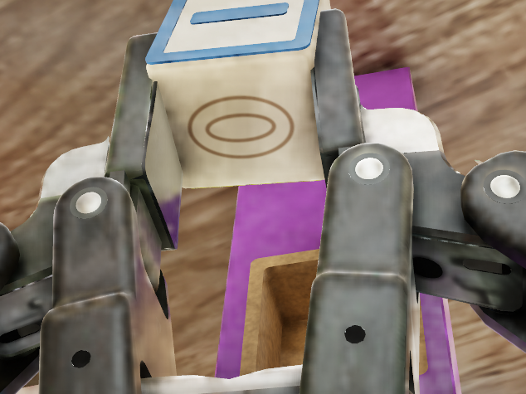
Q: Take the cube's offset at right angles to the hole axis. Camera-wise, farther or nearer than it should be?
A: Farther
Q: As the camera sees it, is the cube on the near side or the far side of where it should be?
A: the far side
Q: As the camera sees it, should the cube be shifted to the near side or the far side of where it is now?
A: the near side
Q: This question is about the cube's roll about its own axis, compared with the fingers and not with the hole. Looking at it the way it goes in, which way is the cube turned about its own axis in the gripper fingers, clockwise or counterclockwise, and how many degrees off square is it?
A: 8° clockwise
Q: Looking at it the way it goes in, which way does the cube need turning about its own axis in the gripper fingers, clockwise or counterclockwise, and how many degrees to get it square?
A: 8° counterclockwise
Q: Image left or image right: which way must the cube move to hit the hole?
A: Image right
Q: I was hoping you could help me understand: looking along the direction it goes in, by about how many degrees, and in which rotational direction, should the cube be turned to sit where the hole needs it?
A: 5° counterclockwise
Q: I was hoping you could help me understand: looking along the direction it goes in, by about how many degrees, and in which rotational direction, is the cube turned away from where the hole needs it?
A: 5° clockwise
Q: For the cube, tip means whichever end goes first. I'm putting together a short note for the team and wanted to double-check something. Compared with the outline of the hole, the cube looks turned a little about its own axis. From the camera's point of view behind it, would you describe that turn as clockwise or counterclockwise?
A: Clockwise
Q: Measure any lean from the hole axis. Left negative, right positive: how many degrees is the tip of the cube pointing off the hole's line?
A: -3°
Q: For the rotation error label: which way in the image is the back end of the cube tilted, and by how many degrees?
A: Right, 3°
